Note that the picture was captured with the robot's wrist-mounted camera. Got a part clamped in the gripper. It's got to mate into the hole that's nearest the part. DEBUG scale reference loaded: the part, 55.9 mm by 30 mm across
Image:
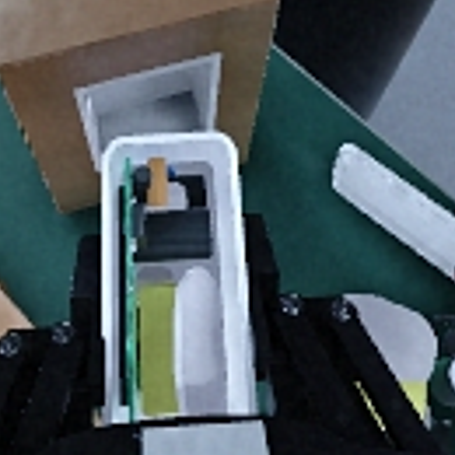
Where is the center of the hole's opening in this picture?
[152, 119]
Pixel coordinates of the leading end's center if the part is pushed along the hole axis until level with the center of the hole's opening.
[160, 116]
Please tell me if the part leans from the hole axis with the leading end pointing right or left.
Right
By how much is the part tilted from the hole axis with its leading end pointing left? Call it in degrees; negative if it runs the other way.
-12
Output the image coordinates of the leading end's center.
[167, 146]
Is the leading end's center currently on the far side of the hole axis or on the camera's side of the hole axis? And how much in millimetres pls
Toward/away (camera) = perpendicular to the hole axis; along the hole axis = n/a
Can't tell exactly from this view: somewhere between 7.0 mm to the camera's side and 5.0 mm to the far side. I'd look again from closer, or from another side.
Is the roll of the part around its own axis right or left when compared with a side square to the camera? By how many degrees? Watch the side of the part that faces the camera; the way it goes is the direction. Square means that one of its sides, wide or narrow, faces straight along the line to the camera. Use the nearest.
1° right
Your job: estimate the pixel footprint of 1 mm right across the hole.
3.8
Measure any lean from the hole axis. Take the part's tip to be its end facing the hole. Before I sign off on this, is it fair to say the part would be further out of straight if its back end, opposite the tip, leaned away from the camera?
Yes
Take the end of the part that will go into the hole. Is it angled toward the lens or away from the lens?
Toward the lens
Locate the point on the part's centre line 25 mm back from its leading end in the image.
[172, 259]
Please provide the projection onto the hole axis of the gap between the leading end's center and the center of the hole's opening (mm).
7.8
